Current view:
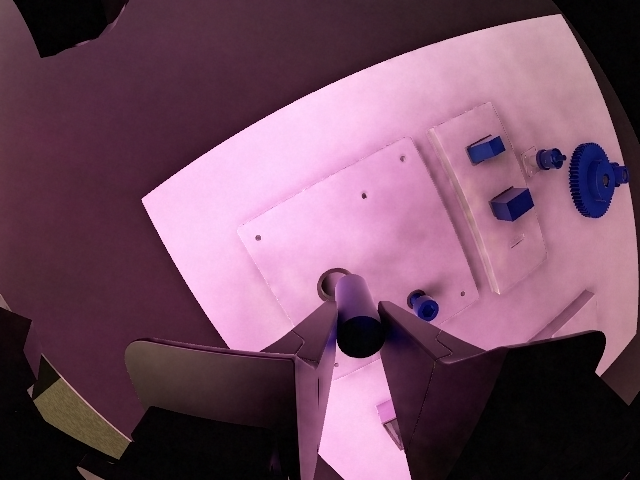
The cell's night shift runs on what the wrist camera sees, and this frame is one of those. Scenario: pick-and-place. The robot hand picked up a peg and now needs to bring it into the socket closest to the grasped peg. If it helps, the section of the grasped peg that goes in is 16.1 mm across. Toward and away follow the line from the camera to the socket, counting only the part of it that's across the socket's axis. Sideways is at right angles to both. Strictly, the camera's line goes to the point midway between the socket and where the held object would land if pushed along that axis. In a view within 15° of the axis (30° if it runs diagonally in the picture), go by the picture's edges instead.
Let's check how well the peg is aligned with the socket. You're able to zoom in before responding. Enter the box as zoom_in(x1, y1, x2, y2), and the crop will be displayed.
zoom_in(280, 220, 420, 360)
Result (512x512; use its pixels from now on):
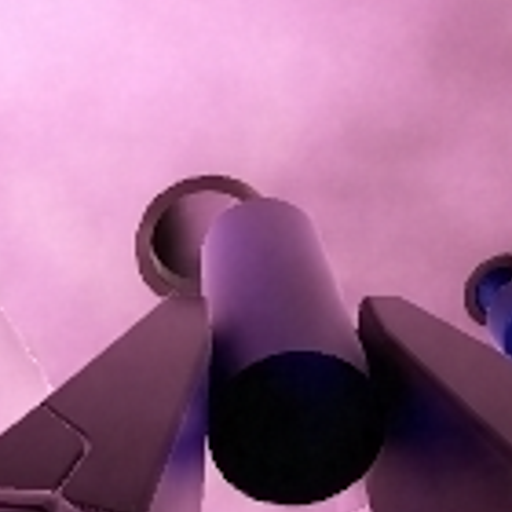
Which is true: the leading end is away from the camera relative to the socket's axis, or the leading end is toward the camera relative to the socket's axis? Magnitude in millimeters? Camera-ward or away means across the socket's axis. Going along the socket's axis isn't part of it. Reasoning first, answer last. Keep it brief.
Leading end at [262, 254], socket at [206, 245]
Gap along the axis ≈ 21.2 mm
Pushed straight in, it lands at [242, 210]
Its miss has a component of 19.8 px toward the camera
Scale that way ≈ 6.25 px/mm
Offset = 19.8 / 6.25 = 3.2 mm
So: 3.2 mm toward
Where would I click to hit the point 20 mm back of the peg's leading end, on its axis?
[274, 311]
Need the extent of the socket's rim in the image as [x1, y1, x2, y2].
[151, 191, 261, 297]
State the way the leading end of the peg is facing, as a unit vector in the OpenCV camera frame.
[0.04, -0.16, 0.99]
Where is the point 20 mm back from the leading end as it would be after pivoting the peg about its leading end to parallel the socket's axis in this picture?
[287, 308]
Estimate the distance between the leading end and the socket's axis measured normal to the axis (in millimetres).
7.6
